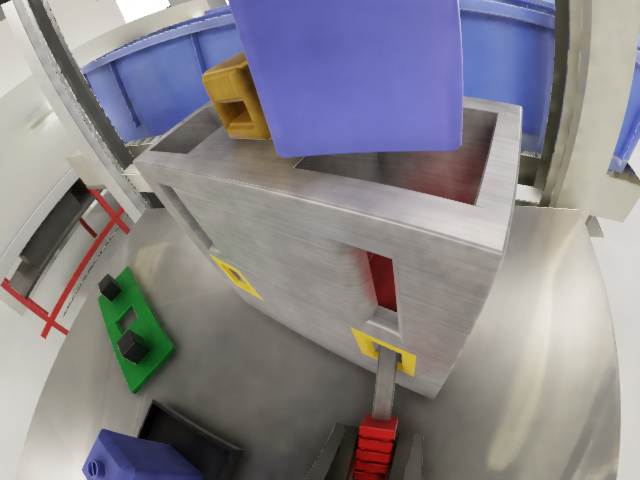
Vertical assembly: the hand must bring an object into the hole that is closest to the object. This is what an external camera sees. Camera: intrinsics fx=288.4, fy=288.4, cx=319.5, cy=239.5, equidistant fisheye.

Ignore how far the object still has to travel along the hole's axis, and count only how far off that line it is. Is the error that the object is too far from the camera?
Yes
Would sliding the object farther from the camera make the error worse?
Yes
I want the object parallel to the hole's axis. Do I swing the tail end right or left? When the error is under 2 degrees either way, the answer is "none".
left
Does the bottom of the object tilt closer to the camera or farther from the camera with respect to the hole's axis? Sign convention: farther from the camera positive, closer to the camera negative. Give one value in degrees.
-4.5
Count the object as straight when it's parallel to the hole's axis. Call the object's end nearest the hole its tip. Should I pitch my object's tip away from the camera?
Yes.
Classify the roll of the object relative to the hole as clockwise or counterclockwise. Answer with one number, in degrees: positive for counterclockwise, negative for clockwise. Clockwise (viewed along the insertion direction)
21.2
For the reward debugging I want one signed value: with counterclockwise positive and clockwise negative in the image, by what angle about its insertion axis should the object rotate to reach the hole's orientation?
-21.2°
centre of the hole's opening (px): (405, 133)
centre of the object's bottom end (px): (371, 118)
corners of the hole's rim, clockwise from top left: (293, 167), (366, 98), (497, 112), (474, 204)
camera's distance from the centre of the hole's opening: 8.3 cm
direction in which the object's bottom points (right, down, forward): [0.21, 0.70, 0.68]
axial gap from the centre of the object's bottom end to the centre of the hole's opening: 4 mm
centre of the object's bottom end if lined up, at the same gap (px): (404, 119)
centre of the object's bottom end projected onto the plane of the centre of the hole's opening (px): (374, 131)
